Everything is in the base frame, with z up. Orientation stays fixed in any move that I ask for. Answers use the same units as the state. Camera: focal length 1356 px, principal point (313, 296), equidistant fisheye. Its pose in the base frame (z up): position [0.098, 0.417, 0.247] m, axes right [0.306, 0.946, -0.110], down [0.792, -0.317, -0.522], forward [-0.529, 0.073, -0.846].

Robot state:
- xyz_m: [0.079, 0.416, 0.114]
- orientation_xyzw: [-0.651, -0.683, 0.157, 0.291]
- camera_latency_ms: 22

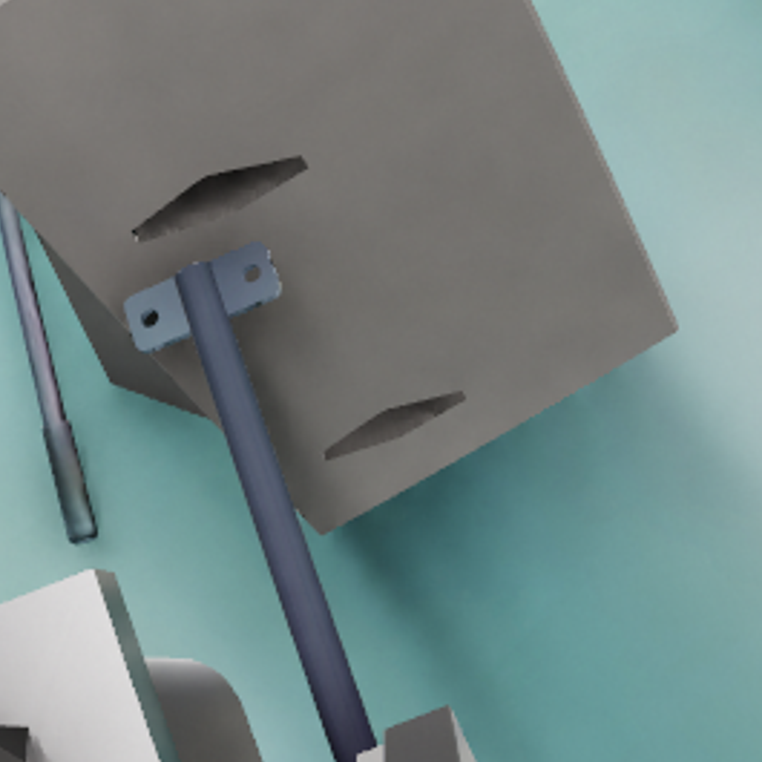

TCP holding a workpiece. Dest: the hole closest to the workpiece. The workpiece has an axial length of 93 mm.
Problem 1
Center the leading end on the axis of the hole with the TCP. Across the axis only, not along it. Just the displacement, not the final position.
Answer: [-0.002, 0.005, 0.007]
